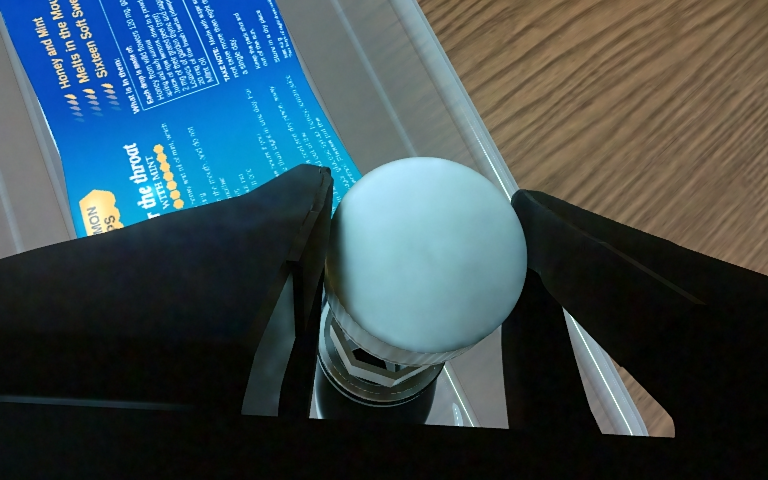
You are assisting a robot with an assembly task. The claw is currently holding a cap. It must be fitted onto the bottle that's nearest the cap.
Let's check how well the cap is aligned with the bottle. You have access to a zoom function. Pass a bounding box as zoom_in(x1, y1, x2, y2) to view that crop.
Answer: zoom_in(240, 160, 540, 460)
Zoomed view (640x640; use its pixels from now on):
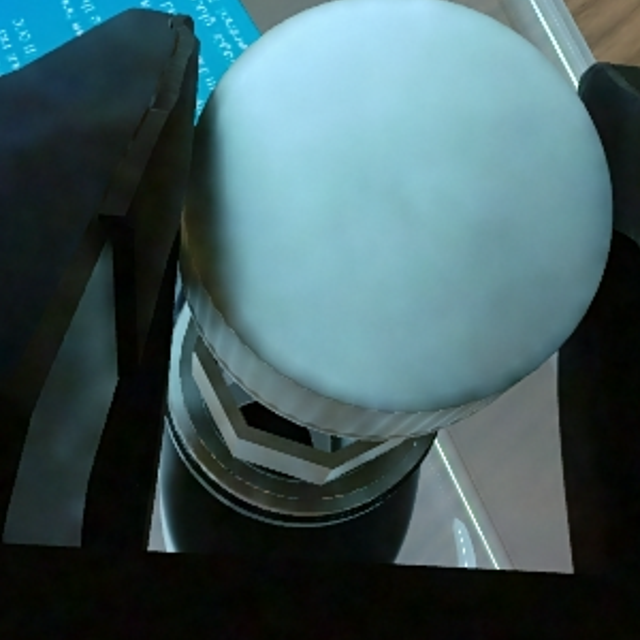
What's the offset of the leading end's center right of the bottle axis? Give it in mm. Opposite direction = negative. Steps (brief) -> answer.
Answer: Leading end at (372, 244), bottle at (321, 341)
Gap along the axis ≈ 29.4 mm
Pushed straight on, it lands at (333, 329)
Its miss has a component of 11.9 px right
Scale that way ≈ 10.35 px/mm
Offset = 11.9 / 10.35 = 1.1 mm
So: +1.1
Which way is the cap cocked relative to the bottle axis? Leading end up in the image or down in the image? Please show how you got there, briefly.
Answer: Leading end at (372, 244)
10 mm back along its center line: (390, 212)
If it were straight, that would be at (390, 204)
The difference has a component of 7.5 px down in the image
At about 13.65 px/mm, that's 7.5 / 13.65 = 0.5 mm
Its tail end leans asin(0.5 / 10) = 3° that way, so its leading end points up in the image
So: up
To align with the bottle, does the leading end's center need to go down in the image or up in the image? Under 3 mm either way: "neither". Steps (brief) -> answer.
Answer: Leading end at (372, 244), bottle at (321, 341)
Gap along the axis ≈ 29.4 mm
Pushed straight on, it lands at (333, 329)
Its miss has a component of 11.8 px up in the image
Scale that way ≈ 10.22 px/mm
Offset = 11.8 / 10.22 = 1.2 mm
So: neither
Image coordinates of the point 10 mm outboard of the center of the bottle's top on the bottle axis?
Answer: (331, 317)
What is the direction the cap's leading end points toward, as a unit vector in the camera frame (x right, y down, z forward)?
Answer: [-0.08, 0.28, 0.96]
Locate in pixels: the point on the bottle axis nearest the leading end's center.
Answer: (357, 258)
